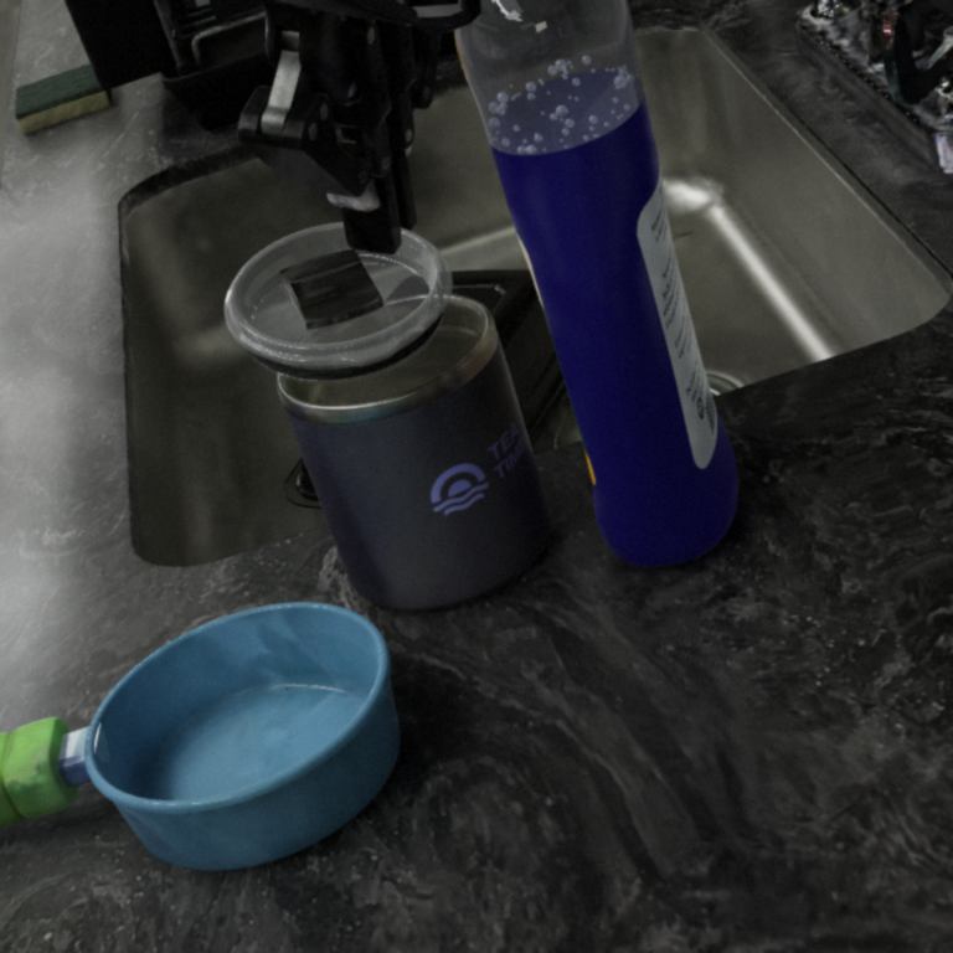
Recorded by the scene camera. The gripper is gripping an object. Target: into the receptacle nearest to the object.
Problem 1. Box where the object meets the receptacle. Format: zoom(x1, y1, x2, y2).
zoom(220, 200, 650, 630)
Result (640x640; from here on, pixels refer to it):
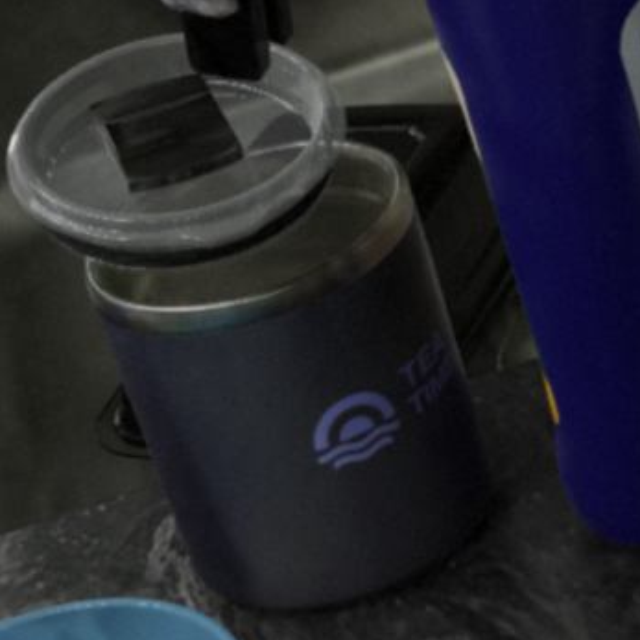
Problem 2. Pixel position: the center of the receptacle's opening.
x=243, y=220
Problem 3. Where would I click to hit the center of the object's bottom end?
x=184, y=181
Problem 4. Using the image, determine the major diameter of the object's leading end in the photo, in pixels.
298 px
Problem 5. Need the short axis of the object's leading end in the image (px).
174 px
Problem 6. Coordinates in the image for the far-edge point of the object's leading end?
x=161, y=100
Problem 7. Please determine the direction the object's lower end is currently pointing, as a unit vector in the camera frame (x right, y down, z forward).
[0.12, 0.75, 0.65]
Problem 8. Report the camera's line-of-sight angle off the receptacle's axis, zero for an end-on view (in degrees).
65 deg
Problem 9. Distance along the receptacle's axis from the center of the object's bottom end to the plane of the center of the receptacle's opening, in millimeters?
17.5 mm
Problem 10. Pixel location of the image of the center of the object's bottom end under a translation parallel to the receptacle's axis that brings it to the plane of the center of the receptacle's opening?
x=204, y=239
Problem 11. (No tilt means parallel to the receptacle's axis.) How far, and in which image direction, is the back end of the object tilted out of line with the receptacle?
7° to the right
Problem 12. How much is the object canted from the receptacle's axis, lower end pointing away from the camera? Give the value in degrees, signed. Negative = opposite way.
12
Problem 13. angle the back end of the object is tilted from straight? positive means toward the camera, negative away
+12°
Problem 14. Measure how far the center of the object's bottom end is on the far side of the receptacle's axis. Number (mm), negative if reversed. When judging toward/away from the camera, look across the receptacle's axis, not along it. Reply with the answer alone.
-3.1
